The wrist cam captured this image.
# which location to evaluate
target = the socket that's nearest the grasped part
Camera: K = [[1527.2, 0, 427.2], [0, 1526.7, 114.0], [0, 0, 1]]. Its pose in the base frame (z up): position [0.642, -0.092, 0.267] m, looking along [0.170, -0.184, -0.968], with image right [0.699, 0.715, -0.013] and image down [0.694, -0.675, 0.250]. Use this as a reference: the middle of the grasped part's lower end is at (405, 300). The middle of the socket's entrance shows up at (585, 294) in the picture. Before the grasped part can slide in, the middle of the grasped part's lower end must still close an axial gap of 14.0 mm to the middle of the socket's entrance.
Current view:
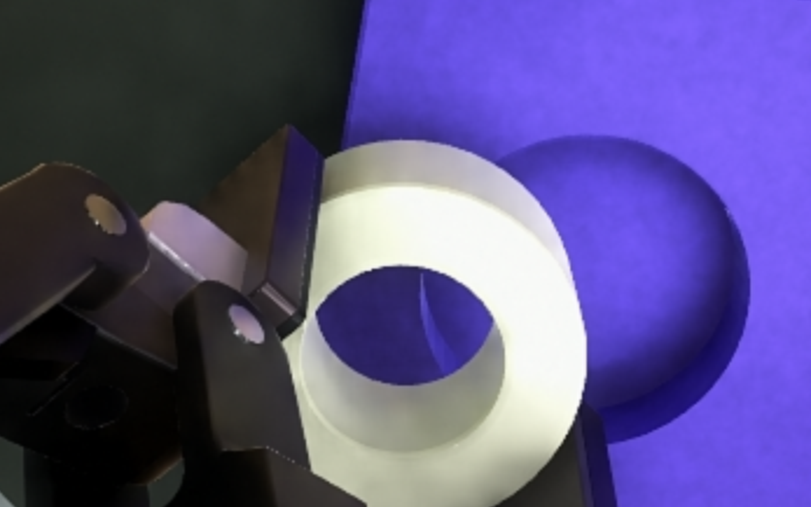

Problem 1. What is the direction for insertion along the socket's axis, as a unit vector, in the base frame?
[0.00, 0.00, -1.00]

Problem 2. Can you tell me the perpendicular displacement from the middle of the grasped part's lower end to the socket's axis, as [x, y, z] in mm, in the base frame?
[20.5, 14.5, 0.0]

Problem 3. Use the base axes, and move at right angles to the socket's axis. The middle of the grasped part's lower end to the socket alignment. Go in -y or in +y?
+y

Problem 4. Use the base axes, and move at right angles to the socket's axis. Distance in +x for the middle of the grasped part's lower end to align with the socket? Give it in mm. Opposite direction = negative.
20.5

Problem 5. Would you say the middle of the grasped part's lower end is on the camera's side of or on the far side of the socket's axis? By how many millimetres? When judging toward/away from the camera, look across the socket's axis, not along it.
Camera's side, 6.8 mm

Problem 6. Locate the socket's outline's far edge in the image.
(595, 446)

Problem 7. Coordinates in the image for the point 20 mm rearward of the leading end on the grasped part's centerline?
(401, 364)

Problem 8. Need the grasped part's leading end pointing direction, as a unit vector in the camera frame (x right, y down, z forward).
[0.01, -0.25, 0.97]

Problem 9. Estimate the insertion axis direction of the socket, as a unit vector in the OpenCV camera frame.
[0.01, -0.25, 0.97]

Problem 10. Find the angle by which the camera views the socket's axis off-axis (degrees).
21.8 degrees

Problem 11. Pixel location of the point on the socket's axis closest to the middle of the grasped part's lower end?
(594, 333)

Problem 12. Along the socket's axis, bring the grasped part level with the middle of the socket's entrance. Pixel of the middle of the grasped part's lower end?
(408, 263)

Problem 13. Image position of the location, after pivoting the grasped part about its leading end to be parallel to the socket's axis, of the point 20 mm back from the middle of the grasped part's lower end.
(400, 363)
